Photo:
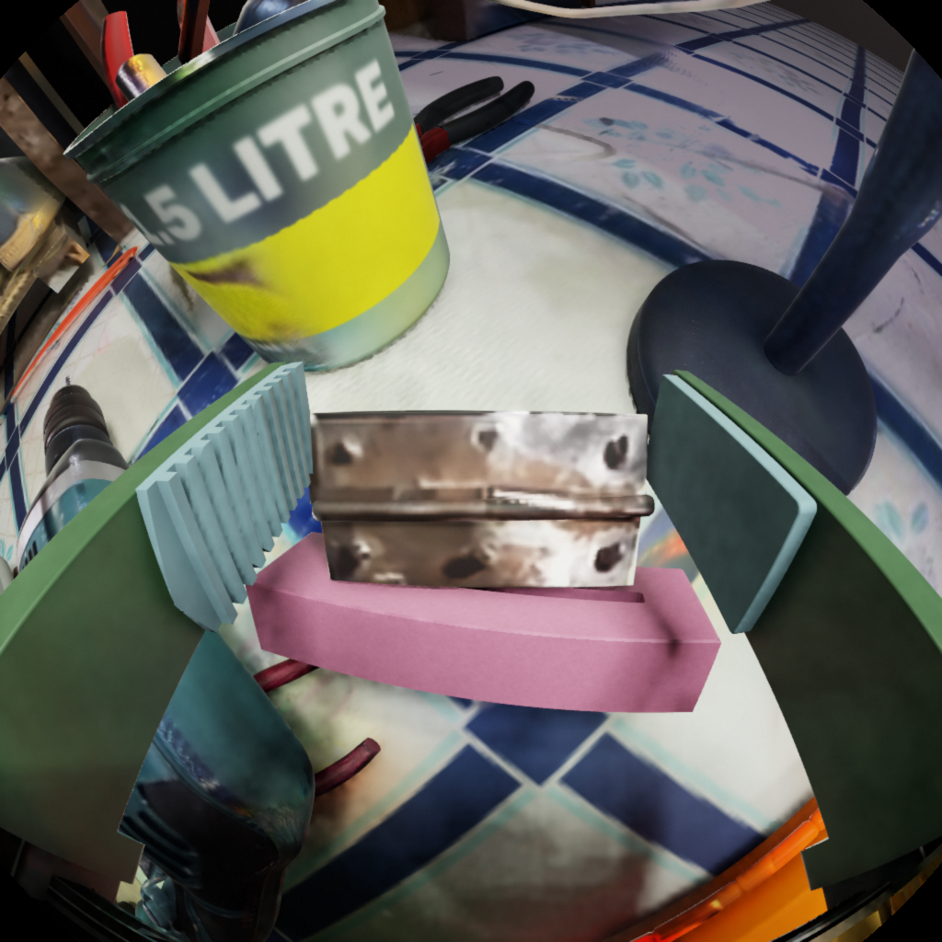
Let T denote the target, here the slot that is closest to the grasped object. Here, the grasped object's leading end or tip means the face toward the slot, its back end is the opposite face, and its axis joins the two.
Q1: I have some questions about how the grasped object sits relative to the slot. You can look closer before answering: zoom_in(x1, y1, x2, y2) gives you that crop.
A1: zoom_in(260, 200, 820, 760)
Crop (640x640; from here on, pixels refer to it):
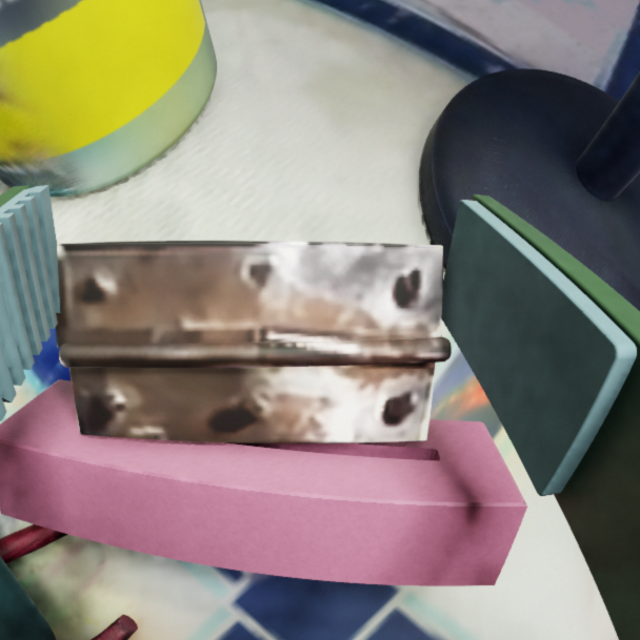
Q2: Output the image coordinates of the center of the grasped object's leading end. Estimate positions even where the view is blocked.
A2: (255, 443)
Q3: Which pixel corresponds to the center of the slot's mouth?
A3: (256, 440)
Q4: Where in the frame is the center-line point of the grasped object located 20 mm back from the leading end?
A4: (259, 347)
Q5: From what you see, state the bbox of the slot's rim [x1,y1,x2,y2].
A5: [91, 414, 439, 459]
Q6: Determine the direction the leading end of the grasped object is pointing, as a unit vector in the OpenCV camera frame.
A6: [-0.03, 0.97, 0.25]
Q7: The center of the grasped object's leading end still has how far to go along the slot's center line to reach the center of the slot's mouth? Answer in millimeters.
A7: 0.9 mm
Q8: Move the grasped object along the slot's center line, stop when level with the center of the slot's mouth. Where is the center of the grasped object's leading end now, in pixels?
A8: (254, 446)
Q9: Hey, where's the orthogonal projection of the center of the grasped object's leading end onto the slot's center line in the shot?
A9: (256, 436)
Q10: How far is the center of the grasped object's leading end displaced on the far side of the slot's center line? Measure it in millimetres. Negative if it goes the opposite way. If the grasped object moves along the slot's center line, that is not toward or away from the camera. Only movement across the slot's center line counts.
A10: -2.6
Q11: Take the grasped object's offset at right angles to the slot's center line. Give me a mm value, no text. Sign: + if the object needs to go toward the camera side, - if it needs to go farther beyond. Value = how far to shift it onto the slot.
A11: -2.6
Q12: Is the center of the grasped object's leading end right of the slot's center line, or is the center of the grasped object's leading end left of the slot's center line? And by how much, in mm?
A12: 0.3 mm left
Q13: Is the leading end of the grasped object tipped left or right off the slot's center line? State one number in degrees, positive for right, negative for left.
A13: 0.1
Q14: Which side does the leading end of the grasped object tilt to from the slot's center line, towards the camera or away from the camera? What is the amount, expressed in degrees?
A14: 0.7° towards
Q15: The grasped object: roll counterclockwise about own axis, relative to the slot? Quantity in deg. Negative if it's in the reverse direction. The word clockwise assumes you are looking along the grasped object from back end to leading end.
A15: 10.2
